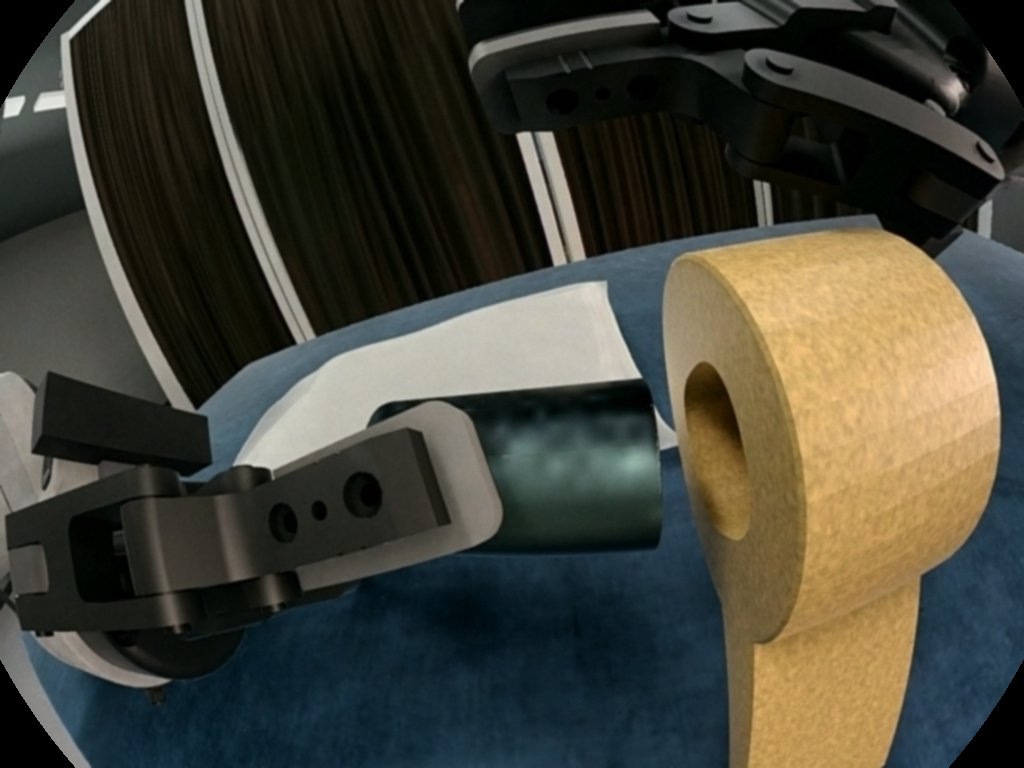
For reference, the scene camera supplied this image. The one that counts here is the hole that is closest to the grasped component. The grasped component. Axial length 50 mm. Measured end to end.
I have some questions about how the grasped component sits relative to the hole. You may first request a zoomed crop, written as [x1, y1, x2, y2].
[440, 200, 840, 600]
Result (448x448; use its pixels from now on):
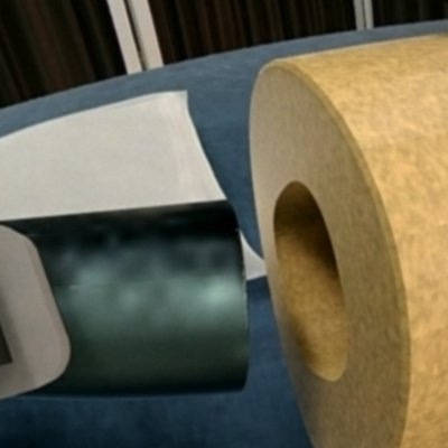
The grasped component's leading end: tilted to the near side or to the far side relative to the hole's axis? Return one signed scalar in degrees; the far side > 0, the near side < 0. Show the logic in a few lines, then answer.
Leading end at (231, 296)
20 mm back along its center line: (116, 305)
If it were straight, that would be at (118, 318)
The difference has a component of 0.6 px to the near side
At about 0.97 px/mm, that's 0.6 / 0.97 = 0.6 mm
Its rear end leans asin(0.6 / 20) = 2° that way, so its leading end points to the far side
=> 2
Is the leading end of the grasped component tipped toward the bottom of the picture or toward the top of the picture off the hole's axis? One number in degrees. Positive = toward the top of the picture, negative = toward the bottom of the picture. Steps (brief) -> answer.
Leading end at (231, 296)
20 mm back along its center line: (116, 305)
If it were straight, that would be at (118, 318)
The difference has a component of 13.5 px toward the top of the picture
At about 5.68 px/mm, that's 13.5 / 5.68 = 2.4 mm
Its rear end leans asin(2.4 / 20) = 7° that way, so its leading end points toward the bottom of the picture
=> -7
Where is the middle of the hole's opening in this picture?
(304, 282)
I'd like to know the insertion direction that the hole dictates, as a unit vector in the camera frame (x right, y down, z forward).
[0.96, -0.21, -0.20]
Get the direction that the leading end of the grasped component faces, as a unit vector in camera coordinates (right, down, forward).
[0.98, -0.09, -0.20]
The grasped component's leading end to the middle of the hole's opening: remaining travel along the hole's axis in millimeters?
13.3 mm
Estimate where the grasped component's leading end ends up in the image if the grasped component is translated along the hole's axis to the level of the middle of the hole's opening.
(304, 279)
